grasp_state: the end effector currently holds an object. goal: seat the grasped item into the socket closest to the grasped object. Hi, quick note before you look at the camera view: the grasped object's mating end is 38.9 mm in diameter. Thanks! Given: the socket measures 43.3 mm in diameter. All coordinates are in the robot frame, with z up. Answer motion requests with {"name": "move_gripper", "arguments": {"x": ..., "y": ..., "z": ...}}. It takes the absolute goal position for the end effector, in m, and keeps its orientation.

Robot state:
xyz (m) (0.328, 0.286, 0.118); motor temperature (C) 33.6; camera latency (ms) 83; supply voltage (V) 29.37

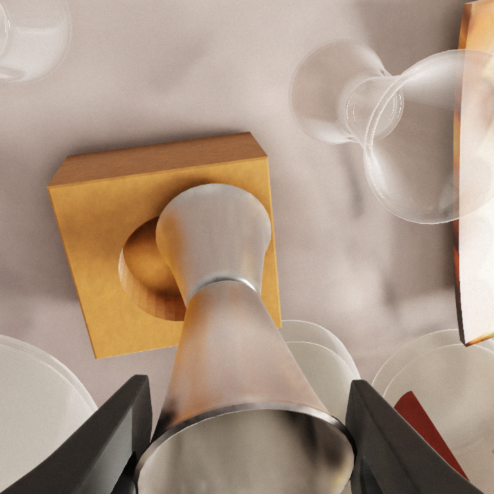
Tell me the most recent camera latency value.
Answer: 83 ms
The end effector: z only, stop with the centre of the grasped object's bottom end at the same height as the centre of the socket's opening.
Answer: {"name": "move_gripper", "arguments": {"x": 0.328, "y": 0.286, "z": 0.114}}
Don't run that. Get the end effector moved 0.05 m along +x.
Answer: {"name": "move_gripper", "arguments": {"x": 0.378, "y": 0.286, "z": 0.118}}
